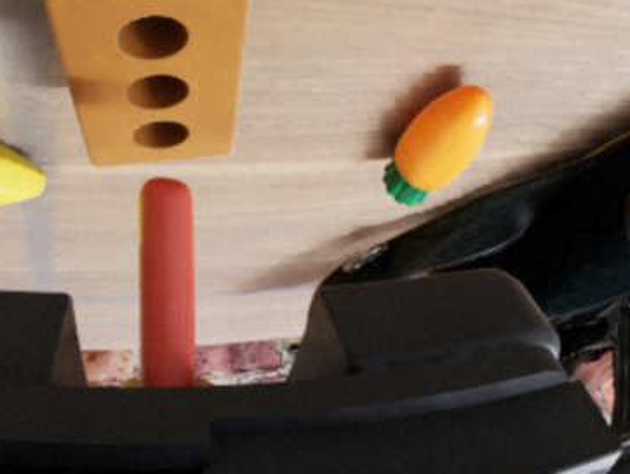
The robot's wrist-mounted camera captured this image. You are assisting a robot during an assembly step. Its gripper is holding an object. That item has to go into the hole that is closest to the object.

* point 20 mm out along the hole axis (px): (162, 148)

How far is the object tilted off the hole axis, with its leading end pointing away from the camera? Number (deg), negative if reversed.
1.2
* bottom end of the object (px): (164, 181)
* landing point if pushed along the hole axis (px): (155, 85)

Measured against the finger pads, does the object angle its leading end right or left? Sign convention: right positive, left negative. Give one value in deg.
4.4
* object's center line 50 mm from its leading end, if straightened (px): (179, 357)
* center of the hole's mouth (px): (156, 92)
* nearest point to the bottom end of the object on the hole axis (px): (165, 188)

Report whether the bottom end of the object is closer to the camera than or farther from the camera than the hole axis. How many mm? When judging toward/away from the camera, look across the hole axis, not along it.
closer, 4.4 mm

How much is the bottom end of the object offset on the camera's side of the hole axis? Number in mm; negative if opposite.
4.4
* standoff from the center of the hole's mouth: 33.0 mm
